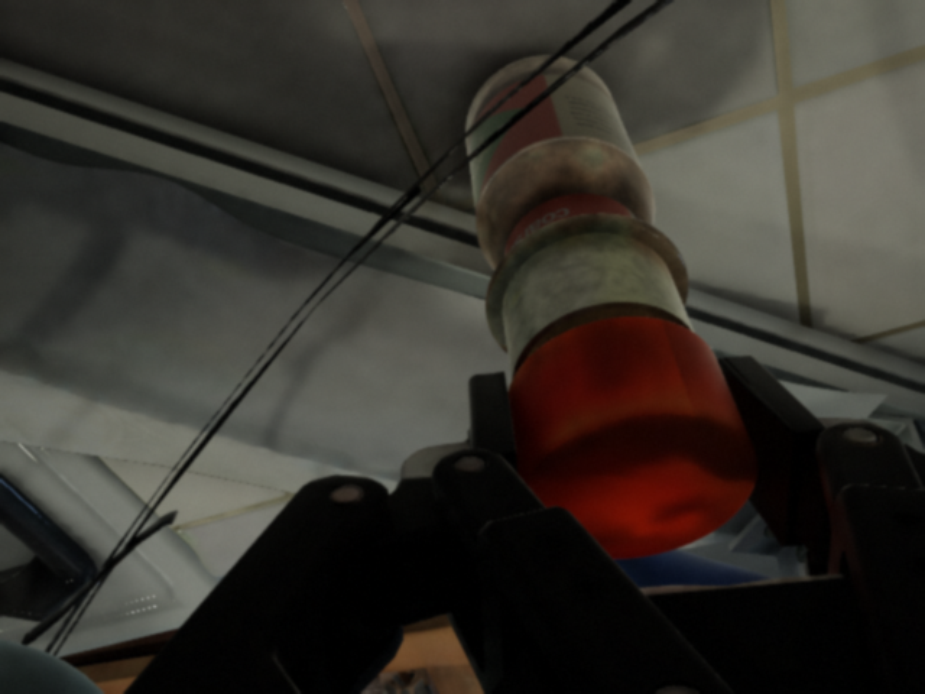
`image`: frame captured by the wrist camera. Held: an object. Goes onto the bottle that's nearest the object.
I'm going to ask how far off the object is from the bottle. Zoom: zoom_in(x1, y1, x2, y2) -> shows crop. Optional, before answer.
zoom_in(460, 200, 770, 510)
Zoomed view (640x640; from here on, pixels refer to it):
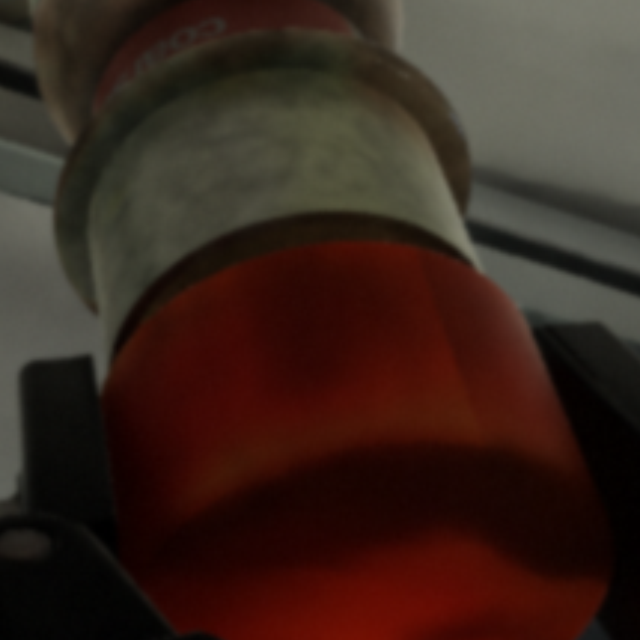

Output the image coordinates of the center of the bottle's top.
[302, 364]

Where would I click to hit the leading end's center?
[313, 404]

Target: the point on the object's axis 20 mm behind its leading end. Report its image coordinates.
[358, 567]

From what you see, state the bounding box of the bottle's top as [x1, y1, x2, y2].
[106, 209, 498, 496]

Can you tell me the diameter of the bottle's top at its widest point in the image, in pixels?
396 px

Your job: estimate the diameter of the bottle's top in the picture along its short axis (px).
277 px

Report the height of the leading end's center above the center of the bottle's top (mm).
2.2 mm

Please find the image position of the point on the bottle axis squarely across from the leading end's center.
[307, 379]

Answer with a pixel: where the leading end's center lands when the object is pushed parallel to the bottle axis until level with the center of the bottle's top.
[309, 388]

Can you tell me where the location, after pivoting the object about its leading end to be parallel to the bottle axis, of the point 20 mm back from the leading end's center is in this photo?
[356, 563]

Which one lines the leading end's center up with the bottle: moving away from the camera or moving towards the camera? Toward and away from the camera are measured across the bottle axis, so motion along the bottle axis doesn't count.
towards

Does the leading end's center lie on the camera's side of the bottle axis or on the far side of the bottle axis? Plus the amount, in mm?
far side, 3.5 mm

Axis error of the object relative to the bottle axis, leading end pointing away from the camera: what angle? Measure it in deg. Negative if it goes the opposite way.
-2

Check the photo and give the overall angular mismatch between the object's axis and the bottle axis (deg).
2 degrees
